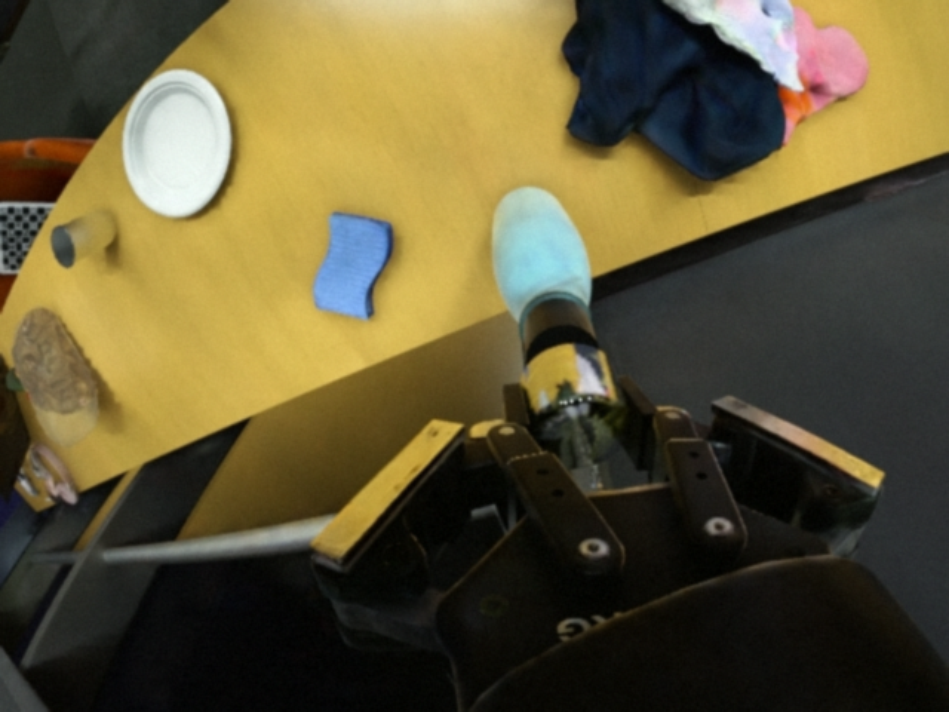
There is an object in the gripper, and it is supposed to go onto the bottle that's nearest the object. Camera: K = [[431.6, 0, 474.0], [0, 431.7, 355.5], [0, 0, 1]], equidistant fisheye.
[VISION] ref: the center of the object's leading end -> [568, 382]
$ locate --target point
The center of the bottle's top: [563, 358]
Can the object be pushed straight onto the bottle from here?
No. Swing the object's tail end 6° toward the camera, pivoting on its leading end. Move the object 2.0 mm away from the camera. Then slide it straight on.
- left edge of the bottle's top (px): [526, 366]
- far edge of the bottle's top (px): [569, 388]
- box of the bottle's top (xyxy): [525, 325, 600, 388]
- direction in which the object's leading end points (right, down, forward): [0.02, -0.61, 0.79]
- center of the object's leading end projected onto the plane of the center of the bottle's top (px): [561, 354]
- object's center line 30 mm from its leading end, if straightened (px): [578, 432]
